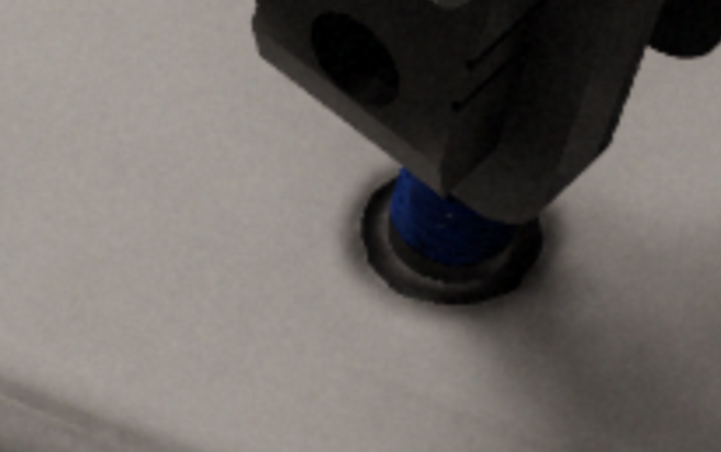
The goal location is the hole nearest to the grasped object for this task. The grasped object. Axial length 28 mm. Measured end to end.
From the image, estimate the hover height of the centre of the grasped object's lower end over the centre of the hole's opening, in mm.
1.1 mm
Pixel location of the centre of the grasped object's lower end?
(453, 216)
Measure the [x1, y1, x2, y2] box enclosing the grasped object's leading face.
[389, 164, 516, 270]
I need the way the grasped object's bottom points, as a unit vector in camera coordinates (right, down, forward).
[-0.14, 0.56, 0.81]
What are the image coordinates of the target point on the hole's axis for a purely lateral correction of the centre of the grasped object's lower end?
(452, 222)
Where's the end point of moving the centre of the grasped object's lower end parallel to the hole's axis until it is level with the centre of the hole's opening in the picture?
(451, 227)
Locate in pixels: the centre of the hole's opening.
(450, 232)
